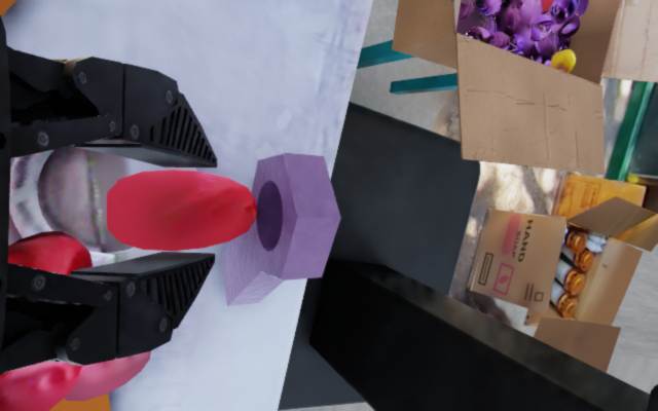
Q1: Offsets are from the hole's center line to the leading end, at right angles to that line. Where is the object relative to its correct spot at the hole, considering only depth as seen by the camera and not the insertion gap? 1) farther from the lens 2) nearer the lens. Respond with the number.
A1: 1
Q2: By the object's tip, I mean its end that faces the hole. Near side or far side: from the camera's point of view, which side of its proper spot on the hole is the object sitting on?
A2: Far side
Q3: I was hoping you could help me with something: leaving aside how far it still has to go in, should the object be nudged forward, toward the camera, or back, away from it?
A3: forward
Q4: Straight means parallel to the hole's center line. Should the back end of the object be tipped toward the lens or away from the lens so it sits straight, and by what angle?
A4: Toward the lens, 6°
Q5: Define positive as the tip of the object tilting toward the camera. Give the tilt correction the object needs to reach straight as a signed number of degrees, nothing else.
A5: -6
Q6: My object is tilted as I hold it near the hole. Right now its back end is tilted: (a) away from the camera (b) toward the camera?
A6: a
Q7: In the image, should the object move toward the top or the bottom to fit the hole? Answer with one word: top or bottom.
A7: bottom
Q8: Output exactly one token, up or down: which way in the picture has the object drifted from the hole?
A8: up
